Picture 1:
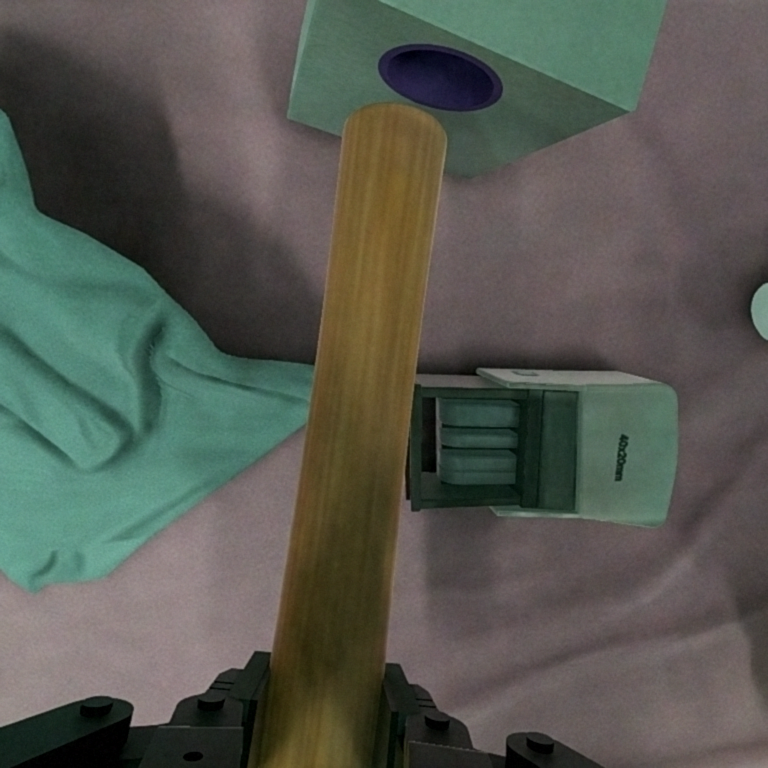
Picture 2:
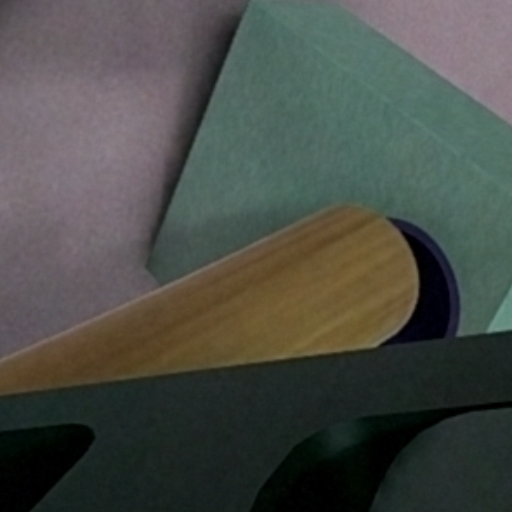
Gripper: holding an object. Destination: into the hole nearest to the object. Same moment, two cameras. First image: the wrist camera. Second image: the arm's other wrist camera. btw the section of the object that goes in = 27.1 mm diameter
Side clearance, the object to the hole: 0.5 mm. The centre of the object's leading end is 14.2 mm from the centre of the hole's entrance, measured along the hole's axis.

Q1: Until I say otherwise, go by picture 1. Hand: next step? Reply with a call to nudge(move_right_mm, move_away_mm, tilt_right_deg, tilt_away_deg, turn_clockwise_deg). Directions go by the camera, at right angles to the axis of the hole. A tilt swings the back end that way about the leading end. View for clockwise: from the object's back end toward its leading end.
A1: nudge(8.4, 0.6, -5, 11, 0)
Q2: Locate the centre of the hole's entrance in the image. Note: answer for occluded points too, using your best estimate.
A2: (439,81)
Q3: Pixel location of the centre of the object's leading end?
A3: (396,131)
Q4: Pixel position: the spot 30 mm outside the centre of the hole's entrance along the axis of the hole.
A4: (413,201)
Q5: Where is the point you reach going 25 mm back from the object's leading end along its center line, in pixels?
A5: (383,226)
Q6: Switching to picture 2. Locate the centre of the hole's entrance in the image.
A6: (393,297)
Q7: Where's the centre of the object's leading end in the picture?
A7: (359,270)
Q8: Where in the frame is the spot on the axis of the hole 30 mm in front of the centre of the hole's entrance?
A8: (292,324)
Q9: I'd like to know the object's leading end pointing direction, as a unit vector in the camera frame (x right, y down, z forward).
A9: [0.52, -0.18, 0.84]
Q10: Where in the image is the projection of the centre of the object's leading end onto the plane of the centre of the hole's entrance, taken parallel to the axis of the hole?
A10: (404,260)
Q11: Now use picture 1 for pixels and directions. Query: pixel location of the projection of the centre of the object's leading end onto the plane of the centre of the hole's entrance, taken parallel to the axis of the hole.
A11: (408,72)
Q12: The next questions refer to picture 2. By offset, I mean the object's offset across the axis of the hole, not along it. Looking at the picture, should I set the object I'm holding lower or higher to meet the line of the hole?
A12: lower
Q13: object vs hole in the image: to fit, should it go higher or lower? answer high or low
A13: low
